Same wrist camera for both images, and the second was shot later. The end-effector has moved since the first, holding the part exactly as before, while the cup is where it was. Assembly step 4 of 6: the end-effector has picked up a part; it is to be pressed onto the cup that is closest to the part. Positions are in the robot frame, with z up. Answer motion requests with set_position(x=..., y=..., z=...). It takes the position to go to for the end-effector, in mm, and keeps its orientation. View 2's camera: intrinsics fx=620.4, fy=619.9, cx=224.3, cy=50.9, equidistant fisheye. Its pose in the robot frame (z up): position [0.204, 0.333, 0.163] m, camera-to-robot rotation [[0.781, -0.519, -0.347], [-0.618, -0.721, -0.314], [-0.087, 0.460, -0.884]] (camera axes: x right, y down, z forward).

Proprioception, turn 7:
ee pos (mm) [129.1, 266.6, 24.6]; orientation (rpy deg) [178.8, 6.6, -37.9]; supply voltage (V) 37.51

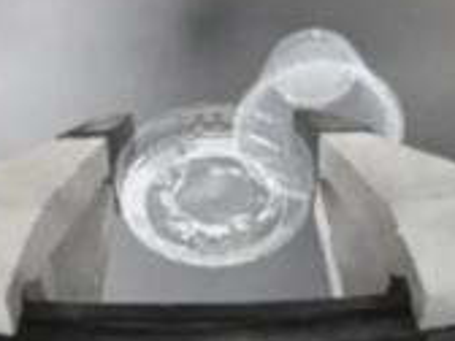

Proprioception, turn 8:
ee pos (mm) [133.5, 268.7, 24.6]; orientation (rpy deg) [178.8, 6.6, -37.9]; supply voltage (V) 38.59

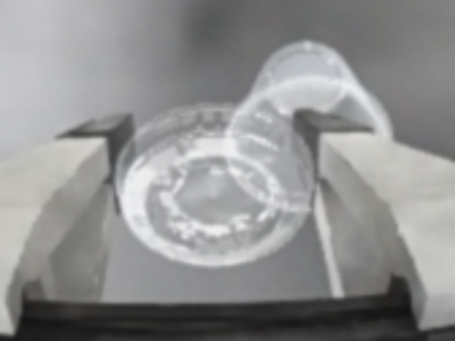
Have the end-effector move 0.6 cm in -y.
set_position(x=133.5, y=262.7, z=24.6)
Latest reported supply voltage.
38.59 V
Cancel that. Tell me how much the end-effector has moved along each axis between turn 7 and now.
[4.4, 2.1, 0.0]
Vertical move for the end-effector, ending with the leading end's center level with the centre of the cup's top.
set_position(x=133.5, y=268.7, z=9.3)
